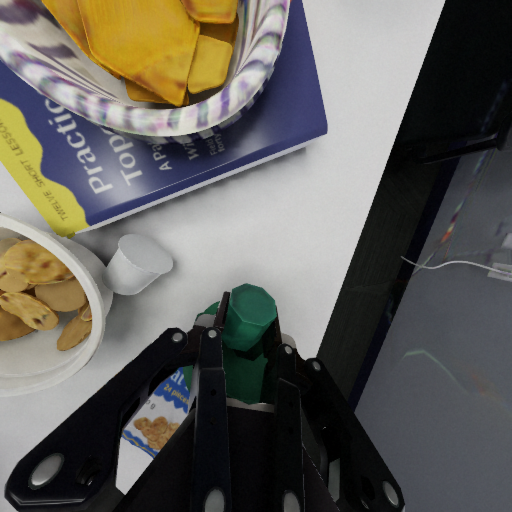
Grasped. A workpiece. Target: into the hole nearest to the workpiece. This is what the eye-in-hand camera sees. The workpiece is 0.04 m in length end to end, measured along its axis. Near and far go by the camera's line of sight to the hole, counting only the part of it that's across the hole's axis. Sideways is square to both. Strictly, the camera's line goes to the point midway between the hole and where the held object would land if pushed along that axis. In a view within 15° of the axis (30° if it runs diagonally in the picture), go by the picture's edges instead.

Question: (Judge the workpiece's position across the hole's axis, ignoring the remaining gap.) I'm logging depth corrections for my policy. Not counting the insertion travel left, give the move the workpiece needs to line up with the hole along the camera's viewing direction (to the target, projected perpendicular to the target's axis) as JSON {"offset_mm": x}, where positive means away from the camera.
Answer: {"offset_mm": 7}
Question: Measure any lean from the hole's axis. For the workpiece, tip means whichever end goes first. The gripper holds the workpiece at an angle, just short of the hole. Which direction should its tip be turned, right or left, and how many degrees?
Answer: Left, 4.6 degrees
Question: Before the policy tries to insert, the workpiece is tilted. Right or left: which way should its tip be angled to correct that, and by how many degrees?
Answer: Left, 4.6 degrees
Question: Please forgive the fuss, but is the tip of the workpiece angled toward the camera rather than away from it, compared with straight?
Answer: No
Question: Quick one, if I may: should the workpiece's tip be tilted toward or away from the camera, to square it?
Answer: Toward
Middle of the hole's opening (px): x=246, y=338
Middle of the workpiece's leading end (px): x=239, y=328
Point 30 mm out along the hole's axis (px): x=261, y=318
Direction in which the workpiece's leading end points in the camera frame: [-0.34, 0.78, 0.53]
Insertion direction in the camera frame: [-0.47, 0.78, 0.42]
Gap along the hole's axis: 10 mm
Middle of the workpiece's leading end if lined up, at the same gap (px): x=250, y=331
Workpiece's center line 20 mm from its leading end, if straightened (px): x=249, y=315
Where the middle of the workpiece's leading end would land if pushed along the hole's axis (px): x=234, y=335
